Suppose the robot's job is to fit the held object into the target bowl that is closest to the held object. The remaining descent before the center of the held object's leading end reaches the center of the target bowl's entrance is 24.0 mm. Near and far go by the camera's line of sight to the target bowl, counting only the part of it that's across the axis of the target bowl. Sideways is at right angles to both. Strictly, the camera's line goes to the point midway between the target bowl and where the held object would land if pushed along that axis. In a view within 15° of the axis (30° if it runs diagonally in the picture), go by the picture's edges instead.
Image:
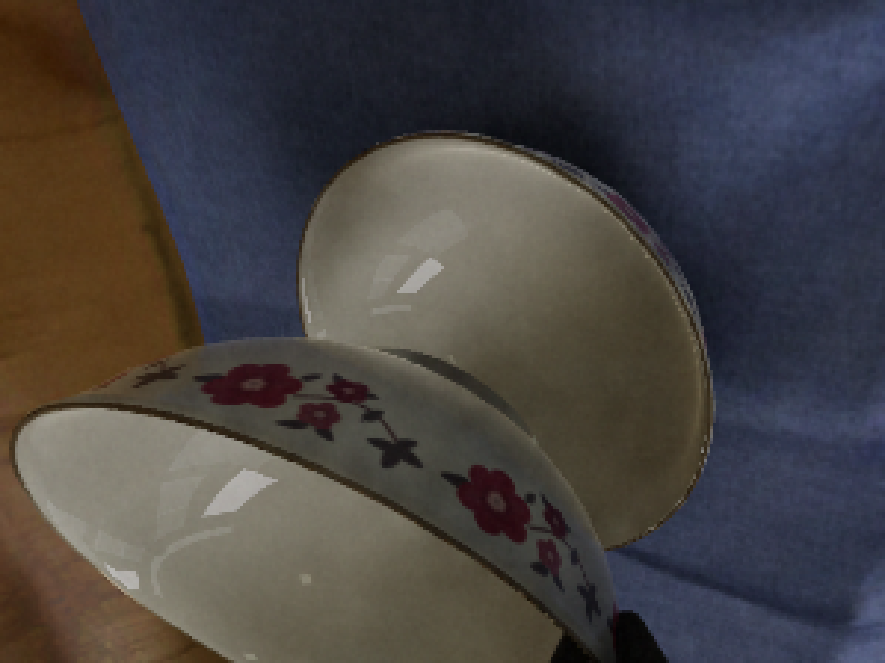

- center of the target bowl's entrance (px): (487, 375)
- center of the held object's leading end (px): (436, 431)
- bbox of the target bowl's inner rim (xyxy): [304, 144, 704, 549]
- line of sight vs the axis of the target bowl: 44 deg
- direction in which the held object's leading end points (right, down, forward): [0.33, -0.75, 0.57]
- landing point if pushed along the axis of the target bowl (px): (505, 363)
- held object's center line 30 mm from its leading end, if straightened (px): (321, 544)

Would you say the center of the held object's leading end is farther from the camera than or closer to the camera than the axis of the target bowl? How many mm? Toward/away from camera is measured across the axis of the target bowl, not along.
closer, 5.5 mm

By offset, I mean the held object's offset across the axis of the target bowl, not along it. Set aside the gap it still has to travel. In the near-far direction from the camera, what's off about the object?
It's too near the camera.

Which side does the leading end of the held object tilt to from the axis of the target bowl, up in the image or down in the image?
up

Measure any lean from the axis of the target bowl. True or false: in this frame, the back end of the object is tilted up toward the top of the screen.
False
